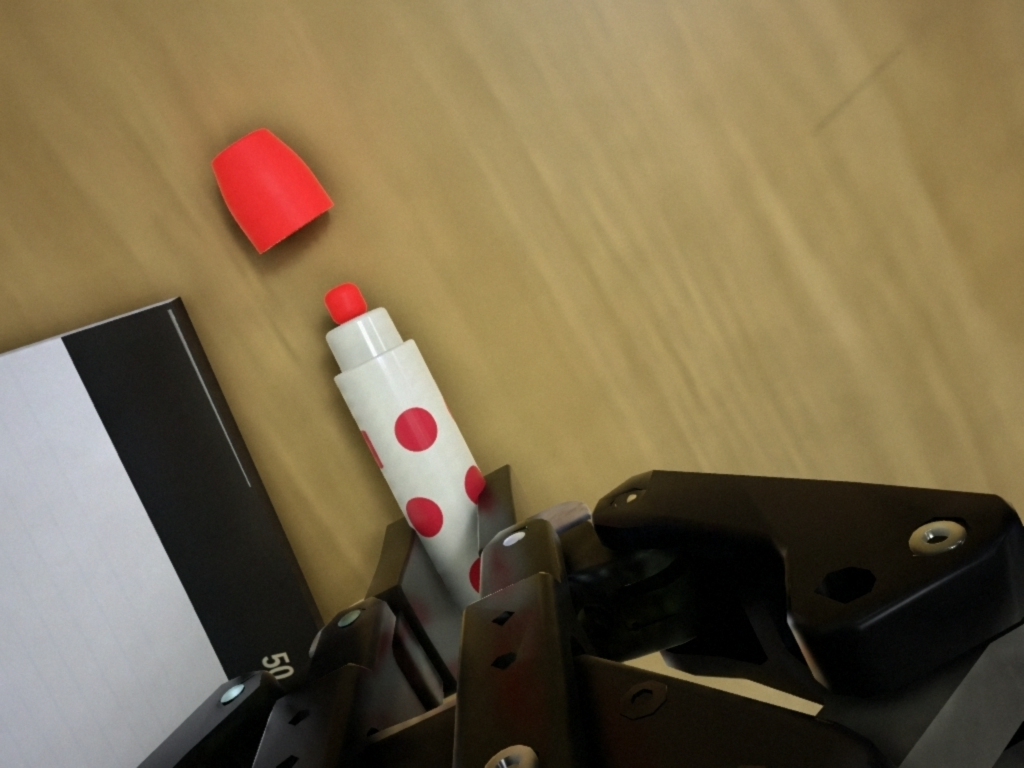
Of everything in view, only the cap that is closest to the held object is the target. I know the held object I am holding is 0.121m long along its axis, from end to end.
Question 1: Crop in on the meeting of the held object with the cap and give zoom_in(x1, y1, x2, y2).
zoom_in(130, 120, 550, 540)
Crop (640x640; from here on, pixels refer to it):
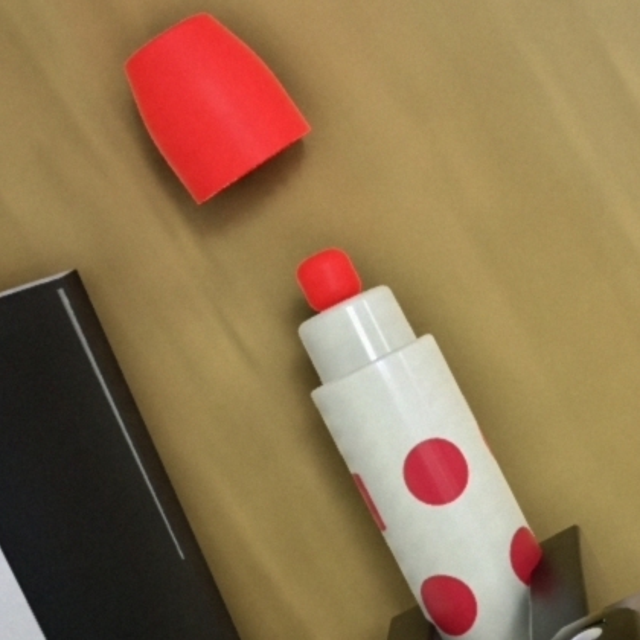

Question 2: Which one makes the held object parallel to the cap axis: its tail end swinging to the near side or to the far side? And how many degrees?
9.7 deg to the far side

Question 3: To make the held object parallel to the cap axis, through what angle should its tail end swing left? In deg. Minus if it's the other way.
-8.2
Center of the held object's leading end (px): (315, 255)
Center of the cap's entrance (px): (255, 166)
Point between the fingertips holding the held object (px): (523, 635)
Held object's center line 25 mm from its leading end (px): (406, 433)
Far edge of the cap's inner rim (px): (255, 167)
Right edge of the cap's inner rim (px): (298, 137)
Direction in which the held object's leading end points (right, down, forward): [-0.44, -0.89, -0.08]
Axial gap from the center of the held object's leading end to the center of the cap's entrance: 13.0 mm
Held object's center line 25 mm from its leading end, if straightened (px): (428, 415)
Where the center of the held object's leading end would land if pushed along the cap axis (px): (253, 166)
